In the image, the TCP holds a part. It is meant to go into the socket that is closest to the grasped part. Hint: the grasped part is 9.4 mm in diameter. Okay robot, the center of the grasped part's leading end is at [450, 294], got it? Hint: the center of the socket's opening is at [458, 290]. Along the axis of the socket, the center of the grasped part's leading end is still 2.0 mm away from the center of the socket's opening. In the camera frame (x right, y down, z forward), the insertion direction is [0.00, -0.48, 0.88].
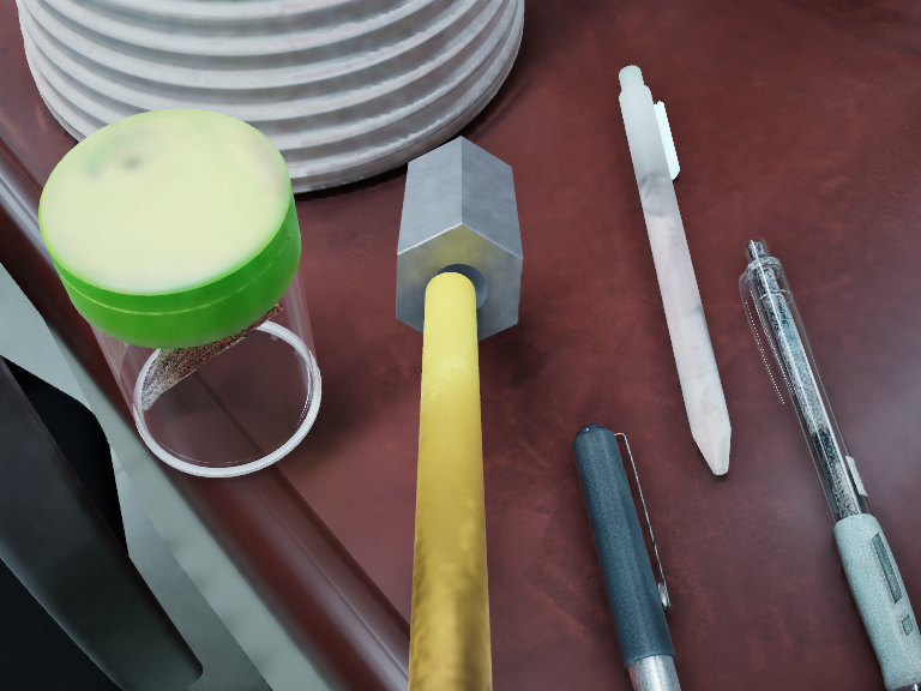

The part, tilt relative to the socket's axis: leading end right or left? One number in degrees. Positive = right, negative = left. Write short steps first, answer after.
Leading end at [450, 294]
50 mm back along its center line: [450, 450]
If it were straight, that would be at [447, 443]
The difference has a component of 2.5 px right
At about 6.79 px/mm, that's 2.5 / 6.79 = 0.4 mm
Its back end leans asin(0.4 / 50) = 0° that way
Answer: 0
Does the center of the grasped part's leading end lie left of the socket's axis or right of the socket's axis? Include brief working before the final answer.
Leading end at [450, 294], socket at [458, 290]
Gap along the axis ≈ 2.0 mm
Pushed straight in, it lands at [450, 290]
Its miss has a component of 8.1 px left
Scale that way ≈ 5.27 px/mm
Offset = 8.1 / 5.27 = 1.5 mm
Answer: left
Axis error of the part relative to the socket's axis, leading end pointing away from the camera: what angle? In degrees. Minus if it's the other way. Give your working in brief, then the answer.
If it were straight, the part would be seen about 26° from end-on
It's seen about 27° from end-on
Its back end leans 27 - 26 = 1° away from the camera, so its leading end points towards the camera
Answer: -1
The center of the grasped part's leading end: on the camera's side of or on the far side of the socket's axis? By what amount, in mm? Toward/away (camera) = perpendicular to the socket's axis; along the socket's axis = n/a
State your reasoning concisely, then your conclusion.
Leading end at [450, 294], socket at [458, 290]
Gap along the axis ≈ 2.0 mm
Pushed straight in, it lands at [450, 290]
Its miss has a component of 0.3 px away from the camera
Scale that way ≈ 4.76 px/mm
Offset = 0.3 / 4.76 = 0.1 mm
Answer: 0.1 mm to the far side
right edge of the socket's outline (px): [487, 290]
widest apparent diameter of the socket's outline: 58 px
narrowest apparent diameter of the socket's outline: 52 px
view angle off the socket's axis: 26°
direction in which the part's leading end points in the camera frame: [-0.01, -0.50, 0.87]
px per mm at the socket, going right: 5.3
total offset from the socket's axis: 1.5 mm
